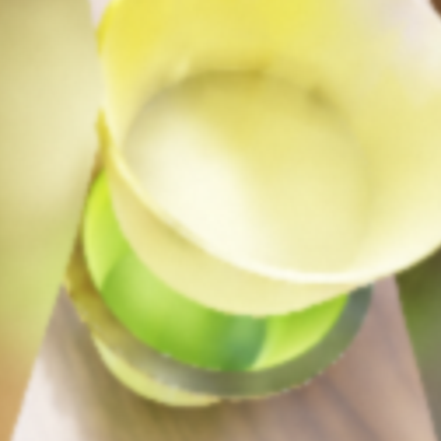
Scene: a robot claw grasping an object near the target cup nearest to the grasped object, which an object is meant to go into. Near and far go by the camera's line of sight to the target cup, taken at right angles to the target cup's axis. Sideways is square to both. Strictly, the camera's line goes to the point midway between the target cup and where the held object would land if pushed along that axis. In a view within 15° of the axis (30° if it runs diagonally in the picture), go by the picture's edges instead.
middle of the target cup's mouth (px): (223, 237)
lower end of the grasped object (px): (248, 181)
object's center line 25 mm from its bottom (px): (295, 95)
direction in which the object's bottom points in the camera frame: [-0.26, 0.42, 0.87]
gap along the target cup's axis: 17.0 mm
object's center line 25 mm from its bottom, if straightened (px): (302, 78)
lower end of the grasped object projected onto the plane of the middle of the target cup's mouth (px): (221, 235)

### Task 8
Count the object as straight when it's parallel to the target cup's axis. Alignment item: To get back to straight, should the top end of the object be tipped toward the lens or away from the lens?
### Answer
The top end should be tipped 7° away from the lens.

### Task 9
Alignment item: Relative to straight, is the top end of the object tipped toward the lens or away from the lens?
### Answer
The top end is tipped 7° toward the lens.
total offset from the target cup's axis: 0.5 mm
